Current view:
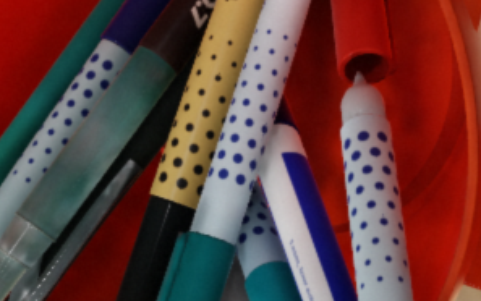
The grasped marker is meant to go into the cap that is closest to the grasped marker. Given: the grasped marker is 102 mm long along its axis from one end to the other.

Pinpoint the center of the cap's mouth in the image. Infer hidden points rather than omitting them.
(366, 68)
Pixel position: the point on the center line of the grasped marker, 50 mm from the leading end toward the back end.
(383, 281)
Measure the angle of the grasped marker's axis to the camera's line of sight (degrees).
49 degrees
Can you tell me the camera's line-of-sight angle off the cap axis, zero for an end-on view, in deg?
49 degrees
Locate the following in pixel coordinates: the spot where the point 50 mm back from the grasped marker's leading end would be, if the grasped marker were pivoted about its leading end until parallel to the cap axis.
(382, 281)
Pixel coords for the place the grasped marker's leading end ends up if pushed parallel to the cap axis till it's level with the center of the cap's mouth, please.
(358, 69)
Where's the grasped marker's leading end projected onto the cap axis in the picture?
(367, 72)
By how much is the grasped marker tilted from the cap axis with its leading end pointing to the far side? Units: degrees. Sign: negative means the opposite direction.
0
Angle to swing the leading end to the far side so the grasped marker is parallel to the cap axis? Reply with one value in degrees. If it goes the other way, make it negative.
0
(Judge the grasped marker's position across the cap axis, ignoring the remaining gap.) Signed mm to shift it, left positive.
-1.7 mm
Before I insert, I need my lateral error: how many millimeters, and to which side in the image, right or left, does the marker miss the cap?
1.7 mm, left
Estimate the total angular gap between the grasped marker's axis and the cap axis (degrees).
0 degrees
